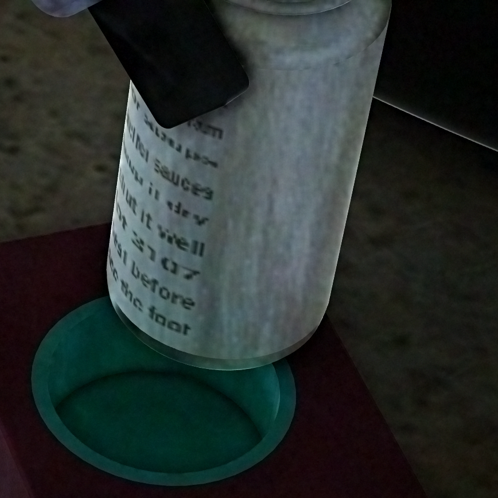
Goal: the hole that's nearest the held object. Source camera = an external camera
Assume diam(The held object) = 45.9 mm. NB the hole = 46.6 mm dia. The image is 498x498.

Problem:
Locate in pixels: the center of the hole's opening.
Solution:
[164, 384]
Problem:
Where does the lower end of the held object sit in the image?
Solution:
[215, 296]
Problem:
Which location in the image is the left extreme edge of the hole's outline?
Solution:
[48, 366]
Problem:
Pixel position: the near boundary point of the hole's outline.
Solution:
[150, 471]
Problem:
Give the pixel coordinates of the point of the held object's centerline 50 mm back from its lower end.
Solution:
[246, 116]
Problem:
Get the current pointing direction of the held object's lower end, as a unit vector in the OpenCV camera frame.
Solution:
[-0.10, 0.70, 0.71]
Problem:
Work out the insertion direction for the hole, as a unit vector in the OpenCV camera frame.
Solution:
[-0.10, 0.71, 0.70]
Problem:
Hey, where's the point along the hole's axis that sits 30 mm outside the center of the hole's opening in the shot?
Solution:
[179, 278]
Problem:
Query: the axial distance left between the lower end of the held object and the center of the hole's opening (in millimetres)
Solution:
2.1 mm
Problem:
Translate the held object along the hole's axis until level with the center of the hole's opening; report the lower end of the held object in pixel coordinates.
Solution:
[214, 303]
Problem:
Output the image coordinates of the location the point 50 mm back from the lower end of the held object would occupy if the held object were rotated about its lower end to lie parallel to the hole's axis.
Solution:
[244, 114]
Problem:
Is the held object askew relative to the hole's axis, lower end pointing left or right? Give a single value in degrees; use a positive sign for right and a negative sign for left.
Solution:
-1
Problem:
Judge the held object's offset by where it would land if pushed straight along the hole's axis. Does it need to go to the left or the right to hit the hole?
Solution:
left
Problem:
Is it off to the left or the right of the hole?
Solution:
right
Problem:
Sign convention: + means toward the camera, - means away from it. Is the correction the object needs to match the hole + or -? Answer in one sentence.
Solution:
The correction is +.
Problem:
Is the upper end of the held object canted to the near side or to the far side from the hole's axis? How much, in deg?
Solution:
Near side, 1°
